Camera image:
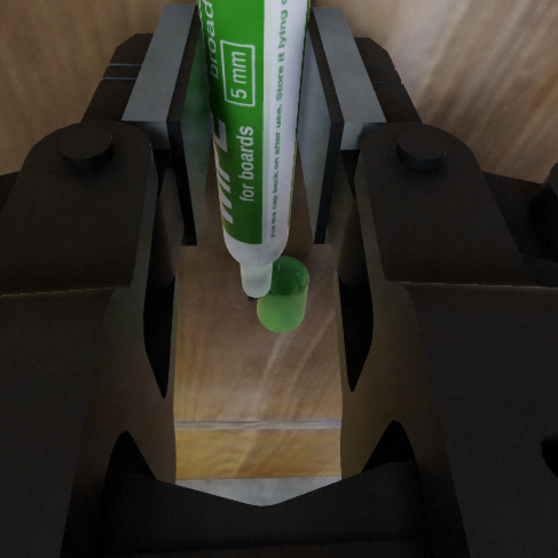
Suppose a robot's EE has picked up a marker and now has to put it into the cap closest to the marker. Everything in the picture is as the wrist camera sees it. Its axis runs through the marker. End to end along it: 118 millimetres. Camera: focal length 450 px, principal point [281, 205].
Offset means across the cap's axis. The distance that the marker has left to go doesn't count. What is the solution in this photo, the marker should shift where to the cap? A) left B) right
B
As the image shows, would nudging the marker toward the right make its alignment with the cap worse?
No
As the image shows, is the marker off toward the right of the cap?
No
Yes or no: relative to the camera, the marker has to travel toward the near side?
No
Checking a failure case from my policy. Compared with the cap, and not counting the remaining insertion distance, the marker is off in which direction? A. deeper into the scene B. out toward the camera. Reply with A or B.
B
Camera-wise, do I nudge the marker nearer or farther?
farther
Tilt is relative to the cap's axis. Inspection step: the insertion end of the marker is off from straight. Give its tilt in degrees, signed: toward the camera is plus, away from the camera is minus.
4°
